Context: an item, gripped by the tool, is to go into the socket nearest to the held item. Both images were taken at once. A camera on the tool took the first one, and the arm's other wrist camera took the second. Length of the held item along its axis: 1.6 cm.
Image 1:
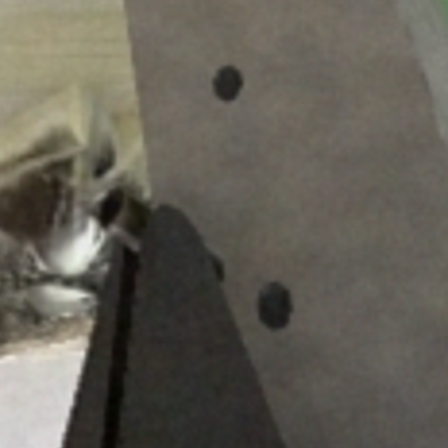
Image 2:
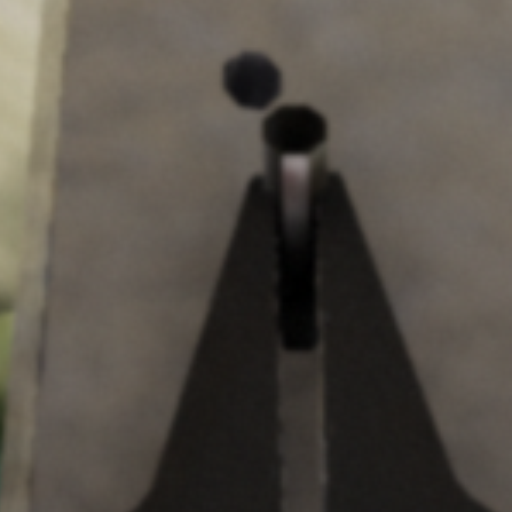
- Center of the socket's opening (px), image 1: (274, 305)
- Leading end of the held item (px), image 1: (211, 274)
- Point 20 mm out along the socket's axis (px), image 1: (195, 267)
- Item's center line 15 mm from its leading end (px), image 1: (119, 213)
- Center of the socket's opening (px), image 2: (251, 443)
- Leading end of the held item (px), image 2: (297, 324)
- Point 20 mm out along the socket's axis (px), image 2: (306, 297)
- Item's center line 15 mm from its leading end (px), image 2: (294, 147)
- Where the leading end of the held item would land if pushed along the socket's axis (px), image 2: (252, 444)
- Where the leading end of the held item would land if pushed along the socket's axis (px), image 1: (275, 305)

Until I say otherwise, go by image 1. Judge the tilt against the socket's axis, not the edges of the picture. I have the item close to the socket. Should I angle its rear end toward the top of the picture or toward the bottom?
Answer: Bottom

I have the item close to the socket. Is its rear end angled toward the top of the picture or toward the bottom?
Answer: Top

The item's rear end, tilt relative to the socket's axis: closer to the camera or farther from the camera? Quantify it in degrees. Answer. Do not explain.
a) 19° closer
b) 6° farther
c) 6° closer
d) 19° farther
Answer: d

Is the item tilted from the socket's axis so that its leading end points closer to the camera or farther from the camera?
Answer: Closer

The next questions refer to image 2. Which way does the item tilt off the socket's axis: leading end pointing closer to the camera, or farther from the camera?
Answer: Closer
